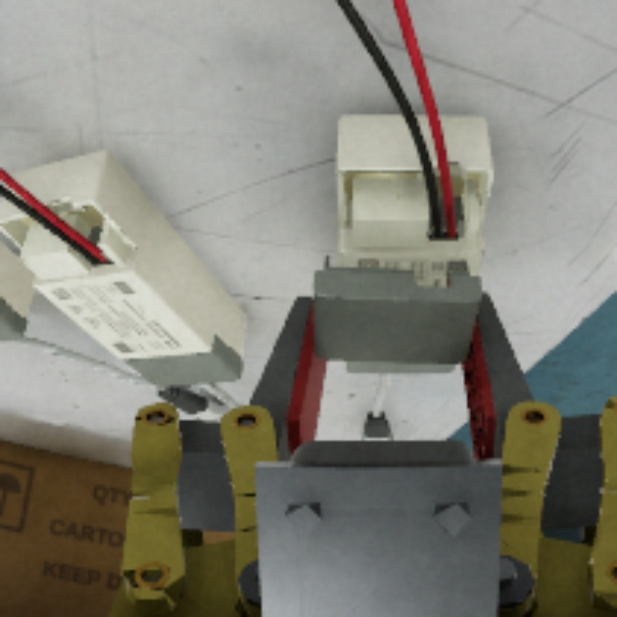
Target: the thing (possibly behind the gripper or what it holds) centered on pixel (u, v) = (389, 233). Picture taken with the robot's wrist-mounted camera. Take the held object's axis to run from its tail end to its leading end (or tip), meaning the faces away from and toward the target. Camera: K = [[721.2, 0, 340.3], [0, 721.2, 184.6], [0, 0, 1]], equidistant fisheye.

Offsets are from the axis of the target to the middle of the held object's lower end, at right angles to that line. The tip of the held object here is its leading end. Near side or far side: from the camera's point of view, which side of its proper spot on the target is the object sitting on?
Far side

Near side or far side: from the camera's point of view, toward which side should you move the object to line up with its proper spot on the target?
Near side

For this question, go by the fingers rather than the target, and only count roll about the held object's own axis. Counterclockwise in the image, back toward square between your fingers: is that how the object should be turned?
Yes

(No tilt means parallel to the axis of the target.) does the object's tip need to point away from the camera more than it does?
no
